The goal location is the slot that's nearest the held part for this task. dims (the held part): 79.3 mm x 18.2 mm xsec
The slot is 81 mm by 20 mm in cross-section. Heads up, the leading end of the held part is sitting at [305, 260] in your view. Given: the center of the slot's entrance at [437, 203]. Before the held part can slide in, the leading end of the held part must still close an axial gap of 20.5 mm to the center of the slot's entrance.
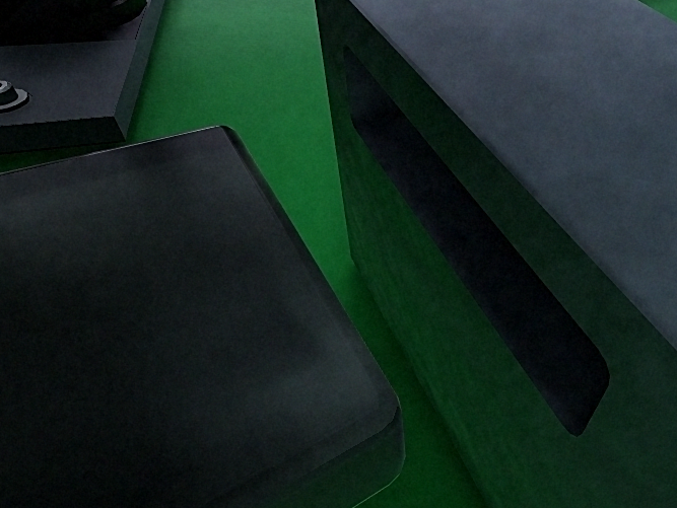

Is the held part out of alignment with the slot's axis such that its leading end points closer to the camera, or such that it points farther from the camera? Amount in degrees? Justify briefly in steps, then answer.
If it were straight, the held part would be seen about 84° from end-on
It's seen about 82° from end-on
Its rear end leans 84 - 82 = 2° closer to the camera, so its leading end points farther from the camera
Answer: farther, 2 degrees
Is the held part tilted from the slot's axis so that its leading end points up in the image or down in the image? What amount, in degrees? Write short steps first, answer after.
Leading end at [305, 260]
30 mm back along its center line: [104, 335]
If it were straight, that would be at [104, 330]
The difference has a component of 4.4 px down in the image
At about 6.71 px/mm, that's 4.4 / 6.71 = 0.7 mm
Its rear end leans asin(0.7 / 30) = 1° that way, so its leading end points up in the image
Answer: up, 1 degree
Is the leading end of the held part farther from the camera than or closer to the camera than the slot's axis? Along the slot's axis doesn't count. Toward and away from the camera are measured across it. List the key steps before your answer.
Leading end at [305, 260], slot at [437, 203]
Gap along the axis ≈ 20.5 mm
Pushed straight in, it lands at [411, 223]
Its miss has a component of 30.2 px farther from the camera
Scale that way ≈ 1.81 px/mm
Offset = 30.2 / 1.81 = 16.7 mm
Answer: farther
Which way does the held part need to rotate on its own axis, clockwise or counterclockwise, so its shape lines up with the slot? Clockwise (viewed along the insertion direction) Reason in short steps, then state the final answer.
Across its leading end, its midline runs from [297, 223] to [313, 293]
Matched to the slot, that would run from [298, 226] to [311, 290]
So it's rolled about 5° counterclockwise
Answer: clockwise
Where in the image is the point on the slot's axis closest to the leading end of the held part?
[312, 245]
